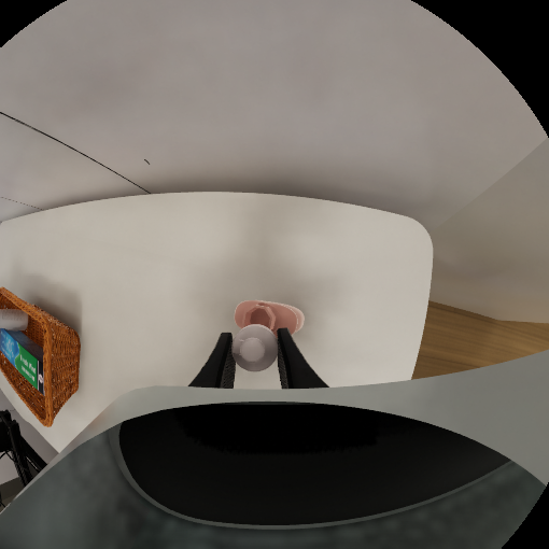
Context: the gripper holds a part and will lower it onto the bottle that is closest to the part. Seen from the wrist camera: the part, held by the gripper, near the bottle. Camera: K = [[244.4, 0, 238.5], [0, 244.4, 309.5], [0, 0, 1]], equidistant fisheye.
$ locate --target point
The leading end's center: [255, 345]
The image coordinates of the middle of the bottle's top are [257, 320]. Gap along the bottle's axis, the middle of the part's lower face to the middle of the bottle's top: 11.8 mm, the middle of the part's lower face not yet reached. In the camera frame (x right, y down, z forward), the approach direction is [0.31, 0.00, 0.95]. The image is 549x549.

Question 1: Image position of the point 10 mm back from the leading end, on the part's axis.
[254, 348]
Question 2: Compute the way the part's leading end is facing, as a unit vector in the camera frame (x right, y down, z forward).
[0.12, -0.03, 0.99]
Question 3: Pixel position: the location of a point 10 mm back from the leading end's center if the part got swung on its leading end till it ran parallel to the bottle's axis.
[251, 347]
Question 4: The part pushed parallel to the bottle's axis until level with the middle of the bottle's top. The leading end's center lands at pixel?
[260, 342]
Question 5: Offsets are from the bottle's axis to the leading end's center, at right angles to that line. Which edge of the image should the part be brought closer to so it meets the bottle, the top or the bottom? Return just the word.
top
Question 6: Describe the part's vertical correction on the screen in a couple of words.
Move it up
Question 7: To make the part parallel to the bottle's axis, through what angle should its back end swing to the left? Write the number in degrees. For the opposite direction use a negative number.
11
